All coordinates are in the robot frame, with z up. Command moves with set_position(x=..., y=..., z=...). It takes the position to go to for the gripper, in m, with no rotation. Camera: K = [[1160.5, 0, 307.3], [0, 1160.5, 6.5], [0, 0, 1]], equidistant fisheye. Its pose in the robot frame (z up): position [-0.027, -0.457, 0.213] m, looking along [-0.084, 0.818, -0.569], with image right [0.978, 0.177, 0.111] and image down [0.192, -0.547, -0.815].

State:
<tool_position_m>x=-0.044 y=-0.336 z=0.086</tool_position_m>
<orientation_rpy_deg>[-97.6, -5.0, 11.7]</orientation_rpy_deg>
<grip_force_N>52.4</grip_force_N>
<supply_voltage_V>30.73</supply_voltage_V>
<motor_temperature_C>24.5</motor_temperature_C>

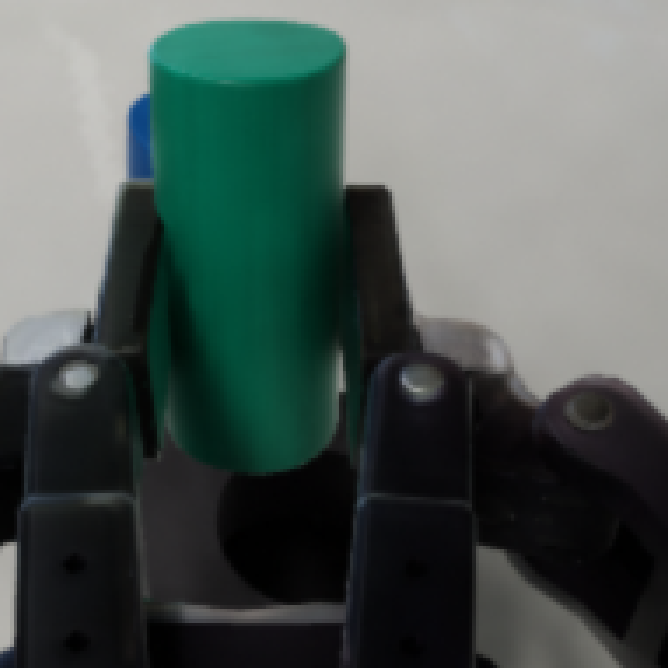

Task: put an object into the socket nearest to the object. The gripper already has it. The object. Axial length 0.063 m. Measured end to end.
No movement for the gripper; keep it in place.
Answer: set_position(x=-0.044, y=-0.336, z=0.086)
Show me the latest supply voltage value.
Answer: 30.73 V
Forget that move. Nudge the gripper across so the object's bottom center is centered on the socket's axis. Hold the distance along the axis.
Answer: set_position(x=-0.031, y=-0.340, z=0.086)
